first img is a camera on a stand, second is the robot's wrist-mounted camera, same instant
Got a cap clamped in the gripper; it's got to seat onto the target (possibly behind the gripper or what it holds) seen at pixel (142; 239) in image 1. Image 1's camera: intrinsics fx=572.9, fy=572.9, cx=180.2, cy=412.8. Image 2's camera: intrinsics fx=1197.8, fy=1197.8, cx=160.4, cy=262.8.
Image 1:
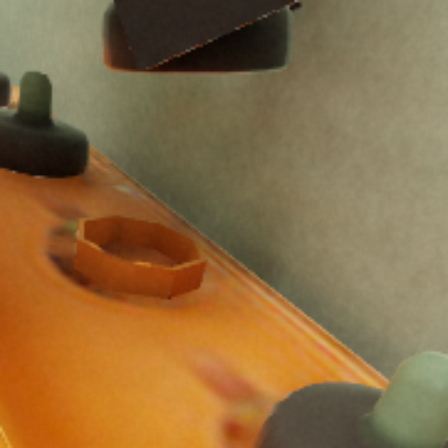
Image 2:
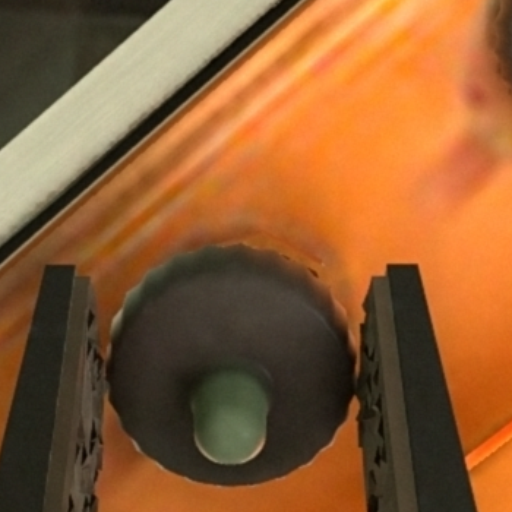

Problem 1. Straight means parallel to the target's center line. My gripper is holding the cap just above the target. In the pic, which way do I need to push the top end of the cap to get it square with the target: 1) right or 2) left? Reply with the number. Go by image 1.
1
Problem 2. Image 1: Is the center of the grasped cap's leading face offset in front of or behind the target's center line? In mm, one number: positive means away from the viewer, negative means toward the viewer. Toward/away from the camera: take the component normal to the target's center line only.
4
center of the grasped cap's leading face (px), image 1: (196, 67)
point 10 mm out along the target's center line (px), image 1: (150, 194)
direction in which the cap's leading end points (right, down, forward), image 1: [0.00, 0.83, 0.56]
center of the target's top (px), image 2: (255, 322)
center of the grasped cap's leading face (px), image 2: (230, 353)
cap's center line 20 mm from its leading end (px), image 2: (229, 425)
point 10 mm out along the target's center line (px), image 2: (256, 336)
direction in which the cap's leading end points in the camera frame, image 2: [0.06, -0.40, 0.91]
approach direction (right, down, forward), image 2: [0.06, -0.18, 0.98]
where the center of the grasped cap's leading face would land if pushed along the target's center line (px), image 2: (231, 302)
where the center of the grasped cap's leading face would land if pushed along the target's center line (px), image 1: (160, 238)
